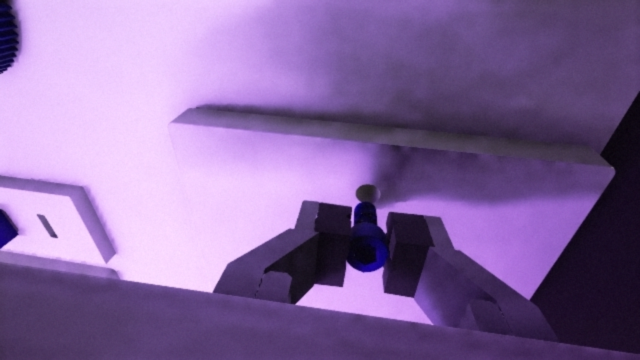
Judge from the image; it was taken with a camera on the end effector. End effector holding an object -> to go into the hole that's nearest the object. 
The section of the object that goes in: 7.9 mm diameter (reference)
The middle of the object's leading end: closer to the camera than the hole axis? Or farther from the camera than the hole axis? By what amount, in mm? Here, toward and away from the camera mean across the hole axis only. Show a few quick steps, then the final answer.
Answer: Leading end at [365, 210], hole at [367, 194]
Gap along the axis ≈ 5.7 mm
Pushed straight in, it lands at [365, 201]
Its miss has a component of 6.9 px farther from the camera
Scale that way ≈ 2.1 px/mm
Offset = 6.9 / 2.1 = 3.3 mm
So: farther, 3.3 mm
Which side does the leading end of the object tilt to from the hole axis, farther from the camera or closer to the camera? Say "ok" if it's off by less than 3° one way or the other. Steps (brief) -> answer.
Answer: If it were straight, the object would be seen about 40° from end-on
It's seen about 26° from end-on
Its back end leans 40 - 26 = 14° closer to the camera, so its leading end points farther from the camera
So: farther
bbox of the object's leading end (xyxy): [354, 200, 376, 220]
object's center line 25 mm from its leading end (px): [366, 248]
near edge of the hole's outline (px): [368, 184]
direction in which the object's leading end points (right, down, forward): [0.12, -0.35, 0.93]
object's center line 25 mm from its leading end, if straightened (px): [361, 264]
